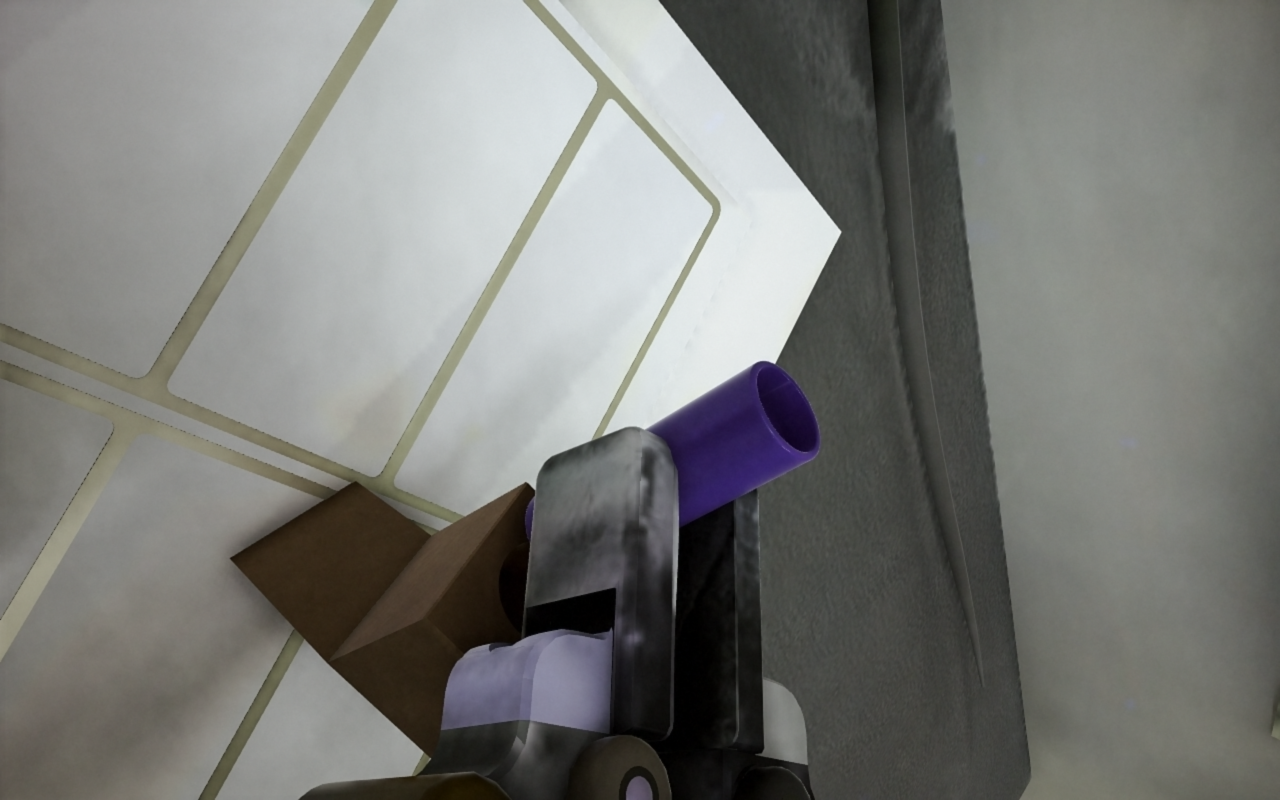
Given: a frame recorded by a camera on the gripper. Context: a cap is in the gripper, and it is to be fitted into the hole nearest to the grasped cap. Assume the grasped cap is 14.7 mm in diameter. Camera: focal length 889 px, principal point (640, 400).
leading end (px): (561, 534)
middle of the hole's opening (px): (542, 591)
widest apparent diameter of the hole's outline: 105 px
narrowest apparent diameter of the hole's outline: 81 px
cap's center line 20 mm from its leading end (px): (653, 483)
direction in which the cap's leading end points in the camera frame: [-0.71, 0.45, 0.54]
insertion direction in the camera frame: [-0.66, 0.39, 0.64]
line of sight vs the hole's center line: 39°
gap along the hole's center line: 4 mm
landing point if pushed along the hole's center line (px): (546, 541)
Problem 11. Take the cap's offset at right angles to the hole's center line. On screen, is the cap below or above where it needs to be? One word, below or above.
above
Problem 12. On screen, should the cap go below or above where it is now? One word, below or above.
below
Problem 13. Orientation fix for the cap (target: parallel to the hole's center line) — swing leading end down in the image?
no
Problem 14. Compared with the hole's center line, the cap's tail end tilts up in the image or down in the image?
up
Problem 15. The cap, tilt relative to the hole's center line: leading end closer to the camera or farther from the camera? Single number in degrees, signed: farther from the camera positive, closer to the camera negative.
-6
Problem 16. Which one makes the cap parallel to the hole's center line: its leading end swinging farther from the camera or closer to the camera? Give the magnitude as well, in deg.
6° farther
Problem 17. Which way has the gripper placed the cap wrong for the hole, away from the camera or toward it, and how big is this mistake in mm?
Away from the camera, 5 mm.
